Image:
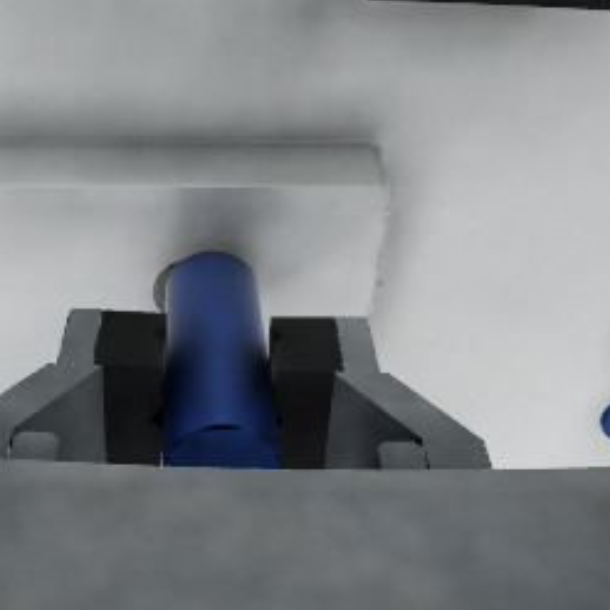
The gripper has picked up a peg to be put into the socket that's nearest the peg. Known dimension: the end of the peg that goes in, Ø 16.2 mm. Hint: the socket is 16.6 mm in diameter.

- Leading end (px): (212, 290)
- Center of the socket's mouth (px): (200, 292)
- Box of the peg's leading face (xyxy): [165, 249, 258, 329]
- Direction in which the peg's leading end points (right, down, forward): [-0.04, -0.42, 0.91]
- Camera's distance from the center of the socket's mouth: 19.2 cm
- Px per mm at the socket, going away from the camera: 4.1
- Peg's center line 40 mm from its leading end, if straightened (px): (225, 474)
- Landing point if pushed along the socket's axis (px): (211, 275)

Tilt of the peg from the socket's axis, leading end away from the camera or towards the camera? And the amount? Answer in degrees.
Away, 13°

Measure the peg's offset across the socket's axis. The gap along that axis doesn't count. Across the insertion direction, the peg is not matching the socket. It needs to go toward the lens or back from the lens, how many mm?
Back from the lens, 4 mm.

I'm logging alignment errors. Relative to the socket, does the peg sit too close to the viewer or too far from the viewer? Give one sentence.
It sits too close to the viewer.
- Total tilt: 13°
